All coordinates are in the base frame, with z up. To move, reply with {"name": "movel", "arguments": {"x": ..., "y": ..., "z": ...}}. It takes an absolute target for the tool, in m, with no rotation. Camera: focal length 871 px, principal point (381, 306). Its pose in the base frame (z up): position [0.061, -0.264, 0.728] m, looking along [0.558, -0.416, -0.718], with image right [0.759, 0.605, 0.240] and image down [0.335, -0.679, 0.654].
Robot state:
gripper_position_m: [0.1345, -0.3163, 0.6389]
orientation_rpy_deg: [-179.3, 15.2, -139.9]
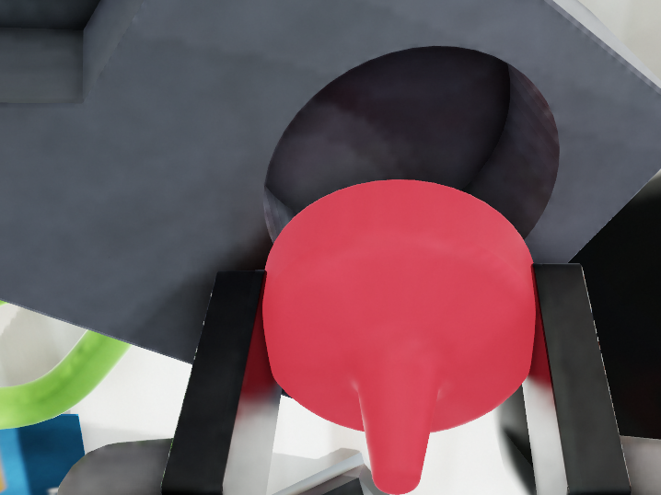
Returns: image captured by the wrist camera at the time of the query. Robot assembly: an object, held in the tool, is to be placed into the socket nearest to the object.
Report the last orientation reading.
[-179.3, 15.2, -139.9]
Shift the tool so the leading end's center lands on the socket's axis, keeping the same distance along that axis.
{"name": "movel", "arguments": {"x": 0.1296, "y": -0.3039, "z": 0.6389}}
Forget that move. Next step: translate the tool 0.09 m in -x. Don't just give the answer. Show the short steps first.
Now at [0.1345, -0.3163, 0.6389]
Move by [-0.0900, 0.0000, 0.0000]
x: 0.1345 - 0.0900 = 0.0445
y: -0.3163 + 0.0000 = -0.3163
z: 0.6389 + 0.0000 = 0.6389
So: {"name": "movel", "arguments": {"x": 0.0445, "y": -0.3163, "z": 0.6389}}
